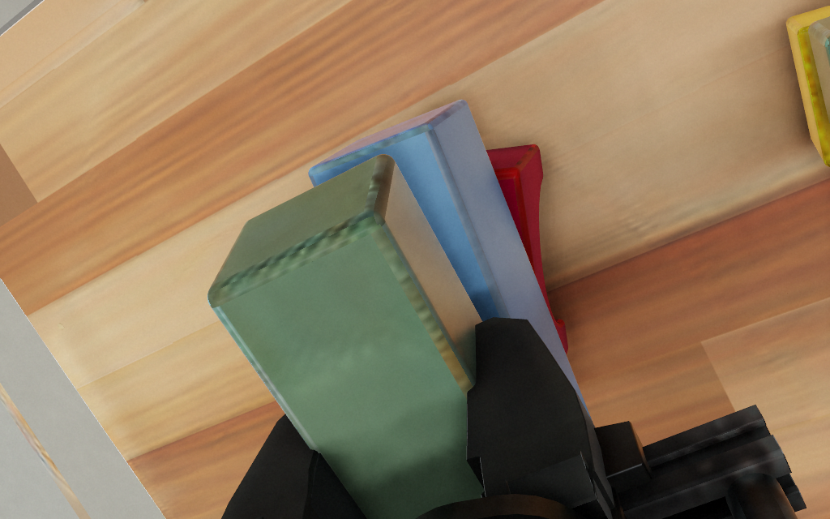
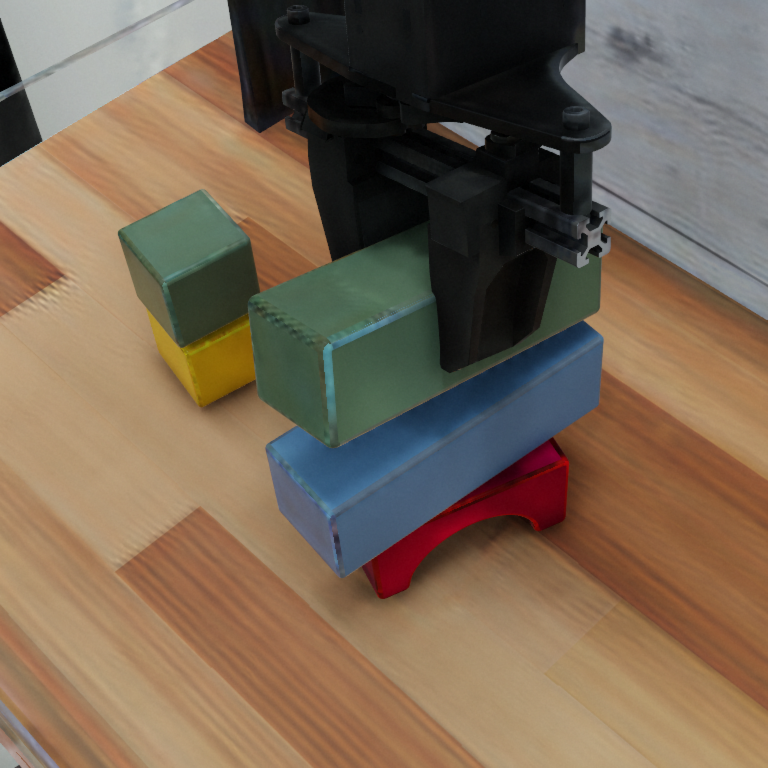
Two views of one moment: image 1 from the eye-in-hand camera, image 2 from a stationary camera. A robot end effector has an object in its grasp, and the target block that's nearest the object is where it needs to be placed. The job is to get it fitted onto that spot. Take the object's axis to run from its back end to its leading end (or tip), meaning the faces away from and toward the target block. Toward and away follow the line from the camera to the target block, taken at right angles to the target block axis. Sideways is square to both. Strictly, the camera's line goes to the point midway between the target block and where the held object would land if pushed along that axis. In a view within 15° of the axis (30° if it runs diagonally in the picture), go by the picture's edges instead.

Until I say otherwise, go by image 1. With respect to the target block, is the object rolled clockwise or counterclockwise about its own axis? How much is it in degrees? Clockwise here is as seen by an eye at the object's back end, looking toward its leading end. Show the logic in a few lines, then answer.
Across its leading end, its midline runs from [360, 401] to [497, 344]
Matched to the target block, that would run from [359, 399] to [498, 346]
So it's rolled about 2° counterclockwise
So: 2° counterclockwise

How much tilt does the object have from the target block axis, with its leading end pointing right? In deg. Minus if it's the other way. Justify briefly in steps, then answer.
Leading end at [427, 373]
20 mm back along its center line: [425, 437]
If it were straight, that would be at [394, 427]
The difference has a component of 32.0 px right
At about 5.81 px/mm, that's 32.0 / 5.81 = 5.5 mm
Its back end leans asin(5.5 / 20) = 16° that way, so its leading end points left
So: -16

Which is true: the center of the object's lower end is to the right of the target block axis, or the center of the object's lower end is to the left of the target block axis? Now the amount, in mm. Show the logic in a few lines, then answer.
Leading end at [427, 373], target block at [448, 343]
Gap along the axis ≈ 13.5 mm
Pushed straight on, it lands at [446, 343]
Its miss has a component of 1.5 px left
Scale that way ≈ 4.8 px/mm
Offset = 1.5 / 4.8 = 0.3 mm
So: 0.3 mm left
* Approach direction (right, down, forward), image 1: [0.30, -0.34, 0.89]
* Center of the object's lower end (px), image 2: [435, 355]
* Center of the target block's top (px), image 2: [436, 389]
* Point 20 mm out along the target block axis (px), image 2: [433, 337]
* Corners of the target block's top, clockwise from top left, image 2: [261, 445], [528, 274], [604, 335], [331, 520]
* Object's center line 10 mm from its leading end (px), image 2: [433, 321]
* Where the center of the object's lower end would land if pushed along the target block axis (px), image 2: [437, 390]
